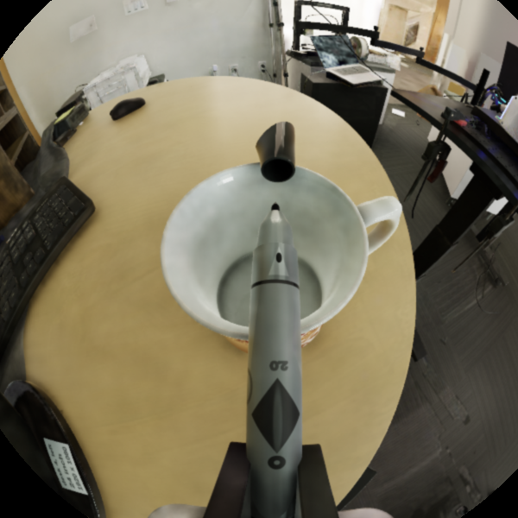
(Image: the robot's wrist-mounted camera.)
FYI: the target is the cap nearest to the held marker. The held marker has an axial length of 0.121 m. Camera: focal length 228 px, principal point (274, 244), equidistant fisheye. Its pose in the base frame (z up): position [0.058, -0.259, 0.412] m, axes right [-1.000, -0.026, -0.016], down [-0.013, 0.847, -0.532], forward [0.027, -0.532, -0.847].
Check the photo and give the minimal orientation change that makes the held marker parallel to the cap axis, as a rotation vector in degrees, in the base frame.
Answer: [-1, 0, -1]
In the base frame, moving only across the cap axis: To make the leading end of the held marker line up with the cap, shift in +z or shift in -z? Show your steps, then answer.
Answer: Move right ≈ 0.7 mm, along [-1.00, 0.00, -0.03]
Move away from the camera ≈ 2.3 mm, along [0.03, -0.01, -1.00]
z: 0.7 × -0.03 + 2.3 × -1.0 = -2.3 mm
Answer: -z
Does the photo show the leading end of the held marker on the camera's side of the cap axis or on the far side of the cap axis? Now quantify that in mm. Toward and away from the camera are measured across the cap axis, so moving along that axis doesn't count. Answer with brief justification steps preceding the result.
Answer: Leading end at (275, 201), cap at (278, 170)
Gap along the axis ≈ 22.1 mm
Pushed straight in, it lands at (276, 166)
Its miss has a component of 3.7 px towards the camera
Scale that way ≈ 1.63 px/mm
Offset = 3.7 / 1.63 = 2.3 mm
Answer: camera's side, 2.3 mm
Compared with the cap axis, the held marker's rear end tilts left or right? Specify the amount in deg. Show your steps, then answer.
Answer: Leading end at (275, 201)
50 mm back along its center line: (274, 331)
If it were straight, that would be at (271, 331)
The difference has a component of 3.3 px right
At about 3.42 px/mm, that's 3.3 / 3.42 = 1.0 mm
Its rear end leans asin(1.0 / 50) = 1° that way, so its leading end points left
Answer: right, 1 degree
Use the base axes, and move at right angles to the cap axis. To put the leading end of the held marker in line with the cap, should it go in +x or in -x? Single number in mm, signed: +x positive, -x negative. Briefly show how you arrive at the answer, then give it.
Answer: Move right ≈ 0.7 mm, along [-1.00, 0.00, -0.03]
Move away from the camera ≈ 2.3 mm, along [0.03, -0.01, -1.00]
x: 0.7 × -1.0 + 2.3 × 0.03 = -0.6 mm
Answer: -0.6
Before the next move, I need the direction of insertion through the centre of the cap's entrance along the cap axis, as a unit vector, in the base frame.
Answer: [0.00, -1.00, 0.01]
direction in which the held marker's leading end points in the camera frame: [0.01, -0.85, 0.53]
